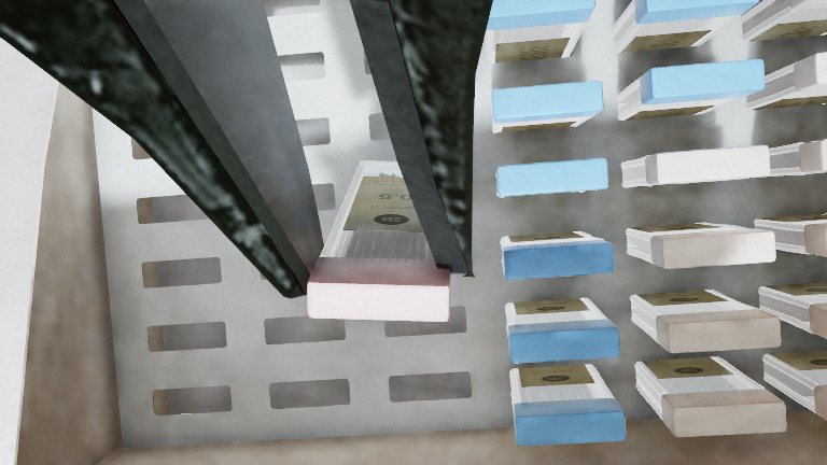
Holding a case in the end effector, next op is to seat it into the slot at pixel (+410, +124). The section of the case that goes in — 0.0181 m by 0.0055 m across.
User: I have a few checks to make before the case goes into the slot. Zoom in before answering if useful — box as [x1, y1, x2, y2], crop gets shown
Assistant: [270, 20, 530, 280]
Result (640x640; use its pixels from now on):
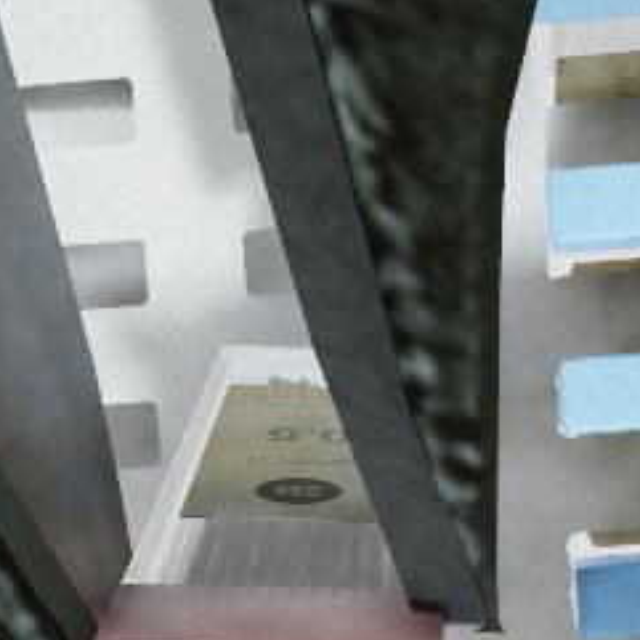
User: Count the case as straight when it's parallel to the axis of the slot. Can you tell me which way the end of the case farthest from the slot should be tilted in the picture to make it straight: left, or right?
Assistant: Left
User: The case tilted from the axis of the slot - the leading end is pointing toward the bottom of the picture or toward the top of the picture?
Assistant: Up
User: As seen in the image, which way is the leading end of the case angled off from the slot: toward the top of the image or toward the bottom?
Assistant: top
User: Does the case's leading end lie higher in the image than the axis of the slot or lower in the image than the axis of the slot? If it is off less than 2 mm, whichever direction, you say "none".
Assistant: Lower
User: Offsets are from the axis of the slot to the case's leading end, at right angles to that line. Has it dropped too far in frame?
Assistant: Yes
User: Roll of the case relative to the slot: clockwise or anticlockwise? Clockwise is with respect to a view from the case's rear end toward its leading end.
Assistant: Clockwise
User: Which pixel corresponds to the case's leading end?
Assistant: [328, 377]
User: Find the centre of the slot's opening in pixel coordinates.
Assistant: [345, 255]
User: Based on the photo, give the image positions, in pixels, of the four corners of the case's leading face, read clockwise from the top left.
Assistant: [220, 343], [438, 348], [436, 411], [220, 406]
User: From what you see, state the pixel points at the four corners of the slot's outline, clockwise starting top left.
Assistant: [240, 229], [445, 212], [450, 281], [245, 298]
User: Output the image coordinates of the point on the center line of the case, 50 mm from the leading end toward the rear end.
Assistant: [293, 559]
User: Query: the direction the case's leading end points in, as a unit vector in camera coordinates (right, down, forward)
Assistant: [0.03, -0.29, 0.96]
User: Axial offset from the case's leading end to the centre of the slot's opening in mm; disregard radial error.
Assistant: Can't tell exactly from nearly end-on: probably 0 to 19 mm. A side view would help.
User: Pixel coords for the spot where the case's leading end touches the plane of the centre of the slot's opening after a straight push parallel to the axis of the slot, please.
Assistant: [336, 380]
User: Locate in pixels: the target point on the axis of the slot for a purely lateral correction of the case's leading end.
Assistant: [338, 248]
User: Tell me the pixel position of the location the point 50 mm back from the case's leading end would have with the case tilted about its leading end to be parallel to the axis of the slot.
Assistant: [252, 352]
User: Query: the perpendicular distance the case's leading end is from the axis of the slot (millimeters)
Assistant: 11 mm
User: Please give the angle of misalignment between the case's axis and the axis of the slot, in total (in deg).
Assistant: 15°
